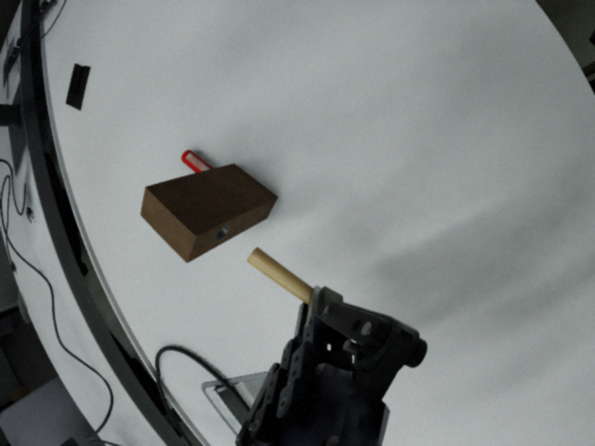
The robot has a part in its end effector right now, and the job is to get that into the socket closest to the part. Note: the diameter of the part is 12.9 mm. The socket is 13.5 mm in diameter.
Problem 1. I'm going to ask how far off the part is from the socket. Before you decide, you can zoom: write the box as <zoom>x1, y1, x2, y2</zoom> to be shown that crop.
<zoom>180, 170, 300, 290</zoom>
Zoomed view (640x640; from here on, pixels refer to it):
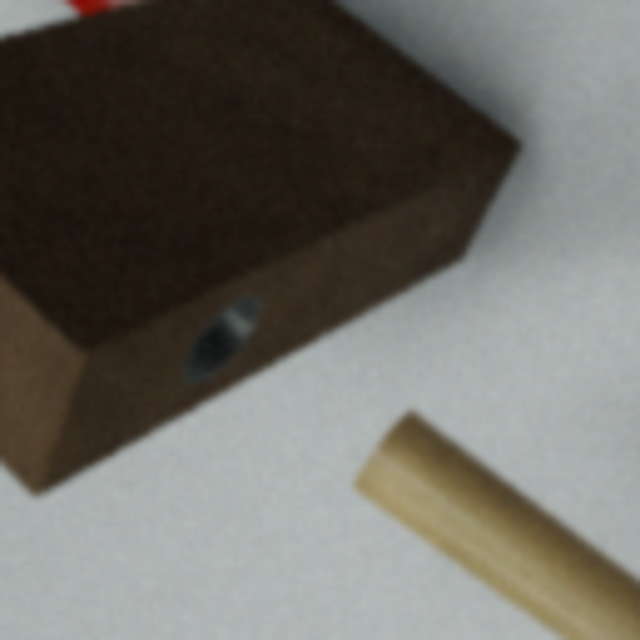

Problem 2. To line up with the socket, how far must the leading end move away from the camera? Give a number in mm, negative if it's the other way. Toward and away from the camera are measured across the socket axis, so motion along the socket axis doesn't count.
+7.4

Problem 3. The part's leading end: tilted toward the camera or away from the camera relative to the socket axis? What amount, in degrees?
toward, 6°

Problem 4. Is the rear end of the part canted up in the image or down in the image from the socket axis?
up

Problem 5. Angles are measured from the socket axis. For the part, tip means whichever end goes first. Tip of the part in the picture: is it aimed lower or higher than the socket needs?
lower

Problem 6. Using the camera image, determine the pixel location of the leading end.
(383, 449)

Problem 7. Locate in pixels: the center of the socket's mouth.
(222, 340)

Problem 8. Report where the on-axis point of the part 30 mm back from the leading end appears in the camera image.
(569, 586)

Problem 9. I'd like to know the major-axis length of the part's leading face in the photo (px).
99 px

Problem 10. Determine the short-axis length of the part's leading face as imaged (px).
14 px

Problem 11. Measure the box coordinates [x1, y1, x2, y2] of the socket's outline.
[187, 301, 255, 378]

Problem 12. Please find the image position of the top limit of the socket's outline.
(253, 303)

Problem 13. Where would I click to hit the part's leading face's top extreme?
(412, 409)

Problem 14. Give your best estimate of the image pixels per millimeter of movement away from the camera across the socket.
2.6

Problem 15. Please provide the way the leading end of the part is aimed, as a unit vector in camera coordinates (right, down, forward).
[-0.81, -0.58, 0.08]

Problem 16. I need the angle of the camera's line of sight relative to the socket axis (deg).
69°

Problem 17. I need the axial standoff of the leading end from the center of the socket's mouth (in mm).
29.9 mm

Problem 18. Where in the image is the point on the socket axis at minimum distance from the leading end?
(378, 475)

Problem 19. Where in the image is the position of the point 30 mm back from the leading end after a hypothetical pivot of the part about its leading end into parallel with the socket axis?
(559, 596)

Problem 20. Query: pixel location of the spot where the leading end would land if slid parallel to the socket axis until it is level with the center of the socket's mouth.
(221, 310)

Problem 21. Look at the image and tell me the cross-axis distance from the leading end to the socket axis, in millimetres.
8.0 mm
